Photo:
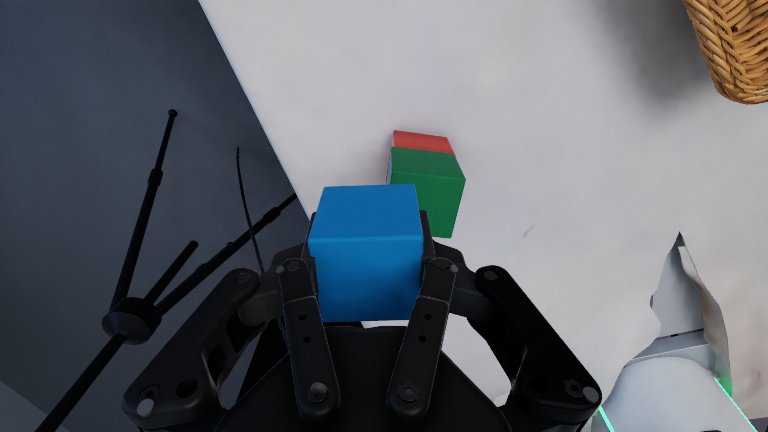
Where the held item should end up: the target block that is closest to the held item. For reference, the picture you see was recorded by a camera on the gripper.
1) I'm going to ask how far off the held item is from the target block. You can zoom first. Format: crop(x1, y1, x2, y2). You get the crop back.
crop(260, 40, 550, 330)
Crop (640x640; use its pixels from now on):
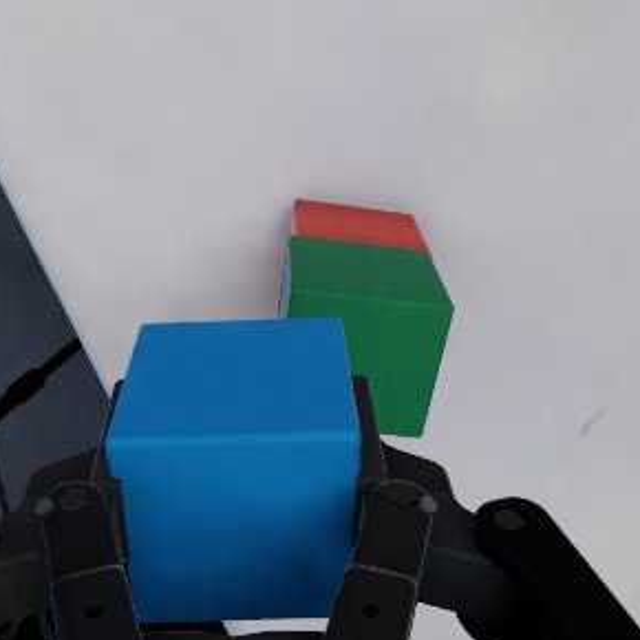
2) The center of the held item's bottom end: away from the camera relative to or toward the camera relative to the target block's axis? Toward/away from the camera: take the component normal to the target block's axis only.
Toward
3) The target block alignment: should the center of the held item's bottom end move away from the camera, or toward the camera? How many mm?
Away, 17.2 mm
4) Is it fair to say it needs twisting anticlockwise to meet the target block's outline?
No
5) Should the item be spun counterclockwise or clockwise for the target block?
Clockwise
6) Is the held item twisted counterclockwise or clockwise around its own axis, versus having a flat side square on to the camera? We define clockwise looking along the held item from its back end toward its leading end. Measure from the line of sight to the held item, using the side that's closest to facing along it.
Counterclockwise
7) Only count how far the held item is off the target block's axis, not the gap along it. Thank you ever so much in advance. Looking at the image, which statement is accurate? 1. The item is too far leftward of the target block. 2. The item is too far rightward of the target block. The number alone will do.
1
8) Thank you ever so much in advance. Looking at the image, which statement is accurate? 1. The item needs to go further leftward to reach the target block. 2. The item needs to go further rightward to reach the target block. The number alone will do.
2
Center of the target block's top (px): [361, 368]
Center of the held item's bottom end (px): [246, 405]
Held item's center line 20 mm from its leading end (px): [244, 452]
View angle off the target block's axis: 29°
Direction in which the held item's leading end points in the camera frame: [0.00, -0.53, 0.85]
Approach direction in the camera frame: [0.00, -0.50, 0.87]
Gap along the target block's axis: 44.9 mm
